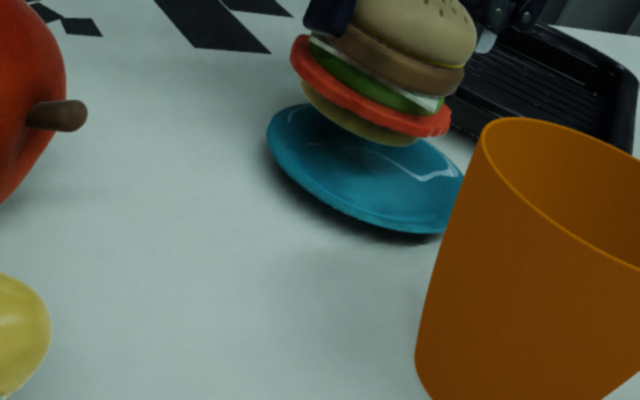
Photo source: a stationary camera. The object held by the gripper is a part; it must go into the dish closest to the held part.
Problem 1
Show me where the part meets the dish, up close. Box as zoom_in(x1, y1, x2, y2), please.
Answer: zoom_in(140, 0, 530, 390)
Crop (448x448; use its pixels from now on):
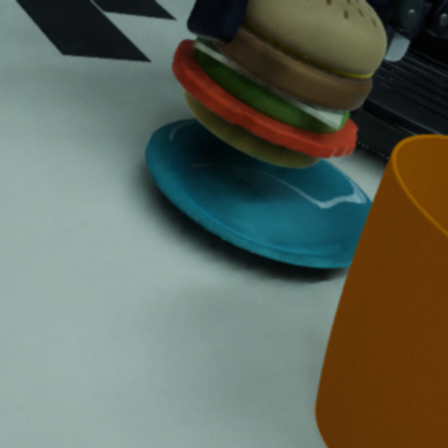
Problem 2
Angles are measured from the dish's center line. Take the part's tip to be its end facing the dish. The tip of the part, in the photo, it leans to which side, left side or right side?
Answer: left
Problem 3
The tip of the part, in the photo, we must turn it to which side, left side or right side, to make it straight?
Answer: right
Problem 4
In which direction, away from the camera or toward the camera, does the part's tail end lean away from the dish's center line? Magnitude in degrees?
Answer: away, 5 degrees
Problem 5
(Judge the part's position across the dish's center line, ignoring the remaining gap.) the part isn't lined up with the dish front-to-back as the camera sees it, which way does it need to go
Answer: forward, toward the camera
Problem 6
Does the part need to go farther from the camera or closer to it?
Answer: Closer to the camera, by 17.3 mm.
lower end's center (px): (248, 128)
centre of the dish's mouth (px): (267, 184)
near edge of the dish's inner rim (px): (247, 239)
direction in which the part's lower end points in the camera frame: [-0.42, 0.79, 0.44]
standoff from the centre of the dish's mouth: 11.0 mm
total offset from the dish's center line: 23.2 mm
